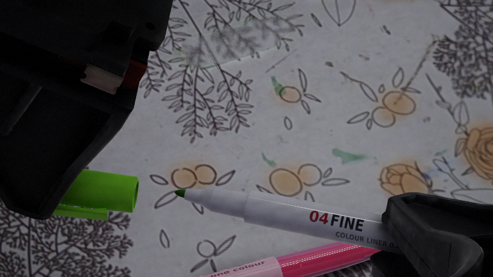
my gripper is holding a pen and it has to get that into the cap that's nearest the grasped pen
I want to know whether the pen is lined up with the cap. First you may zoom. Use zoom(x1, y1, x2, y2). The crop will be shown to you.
zoom(100, 107, 270, 277)
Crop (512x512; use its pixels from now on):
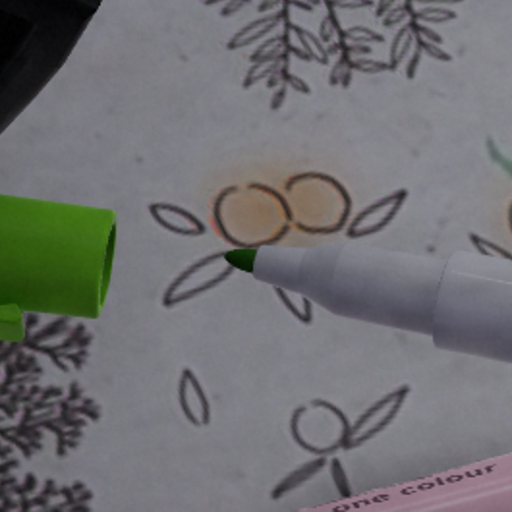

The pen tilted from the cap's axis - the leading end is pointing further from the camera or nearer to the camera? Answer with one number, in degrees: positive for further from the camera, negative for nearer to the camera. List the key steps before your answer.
If it were straight, the pen would be seen about 87° from end-on
It's seen about 75° from end-on
Its back end leans 87 - 75 = 12° nearer to the camera, so its leading end points further from the camera
Final answer: 12

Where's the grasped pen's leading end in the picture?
(224, 255)

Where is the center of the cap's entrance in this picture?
(106, 264)

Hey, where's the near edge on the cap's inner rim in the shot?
(103, 264)

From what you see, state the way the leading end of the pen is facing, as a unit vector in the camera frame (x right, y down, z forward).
[-0.96, -0.18, 0.22]

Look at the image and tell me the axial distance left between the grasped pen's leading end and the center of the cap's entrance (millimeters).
11.4

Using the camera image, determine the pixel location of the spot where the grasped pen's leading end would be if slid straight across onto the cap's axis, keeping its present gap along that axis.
(218, 279)

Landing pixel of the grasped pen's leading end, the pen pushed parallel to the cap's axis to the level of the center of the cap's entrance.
(114, 240)

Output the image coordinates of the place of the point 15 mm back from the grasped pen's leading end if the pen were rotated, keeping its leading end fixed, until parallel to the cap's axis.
(370, 274)
